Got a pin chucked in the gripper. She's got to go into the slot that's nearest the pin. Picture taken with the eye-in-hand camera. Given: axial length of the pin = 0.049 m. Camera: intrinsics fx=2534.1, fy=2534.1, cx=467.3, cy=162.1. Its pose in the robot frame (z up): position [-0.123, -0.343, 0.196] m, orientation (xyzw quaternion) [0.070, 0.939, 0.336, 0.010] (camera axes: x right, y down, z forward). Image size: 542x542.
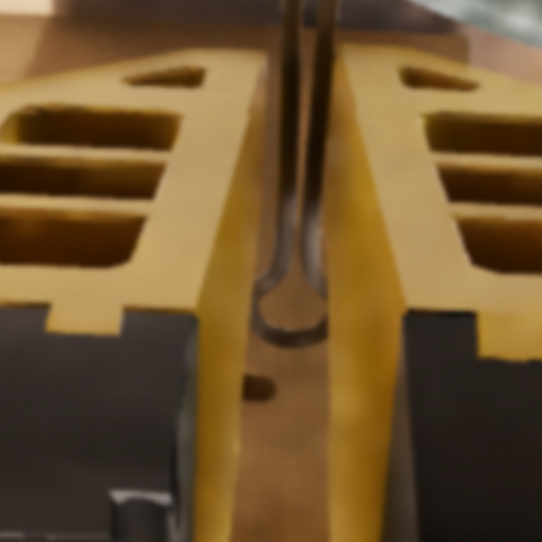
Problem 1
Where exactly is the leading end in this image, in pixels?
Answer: (291, 346)

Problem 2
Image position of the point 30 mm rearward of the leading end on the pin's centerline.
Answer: (307, 36)

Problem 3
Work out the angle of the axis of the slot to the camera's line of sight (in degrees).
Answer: 46°

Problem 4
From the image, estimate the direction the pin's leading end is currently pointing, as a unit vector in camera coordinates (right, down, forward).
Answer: [-0.08, 0.79, 0.61]

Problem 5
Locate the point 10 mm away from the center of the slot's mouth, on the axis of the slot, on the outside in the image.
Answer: (217, 293)

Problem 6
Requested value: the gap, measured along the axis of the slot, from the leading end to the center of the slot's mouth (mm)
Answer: 4.6 mm

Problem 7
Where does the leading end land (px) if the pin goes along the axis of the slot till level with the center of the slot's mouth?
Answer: (289, 387)

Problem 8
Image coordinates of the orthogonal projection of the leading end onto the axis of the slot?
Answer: (216, 344)

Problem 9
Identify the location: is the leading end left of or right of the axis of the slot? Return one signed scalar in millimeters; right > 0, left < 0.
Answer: 5.9

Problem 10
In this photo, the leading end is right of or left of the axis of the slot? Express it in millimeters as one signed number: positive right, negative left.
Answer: 5.9

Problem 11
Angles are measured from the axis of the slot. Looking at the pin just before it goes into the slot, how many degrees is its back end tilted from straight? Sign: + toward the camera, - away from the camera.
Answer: -2°

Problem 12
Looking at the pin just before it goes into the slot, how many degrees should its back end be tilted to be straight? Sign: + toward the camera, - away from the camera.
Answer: +2°

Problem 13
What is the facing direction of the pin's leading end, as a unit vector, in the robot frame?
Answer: [0.22, 0.97, 0.03]

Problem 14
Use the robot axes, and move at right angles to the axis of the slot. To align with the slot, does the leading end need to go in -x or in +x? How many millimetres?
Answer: +x, 5.7 mm

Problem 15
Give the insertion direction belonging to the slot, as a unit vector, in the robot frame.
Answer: [0.22, 0.98, 0.00]
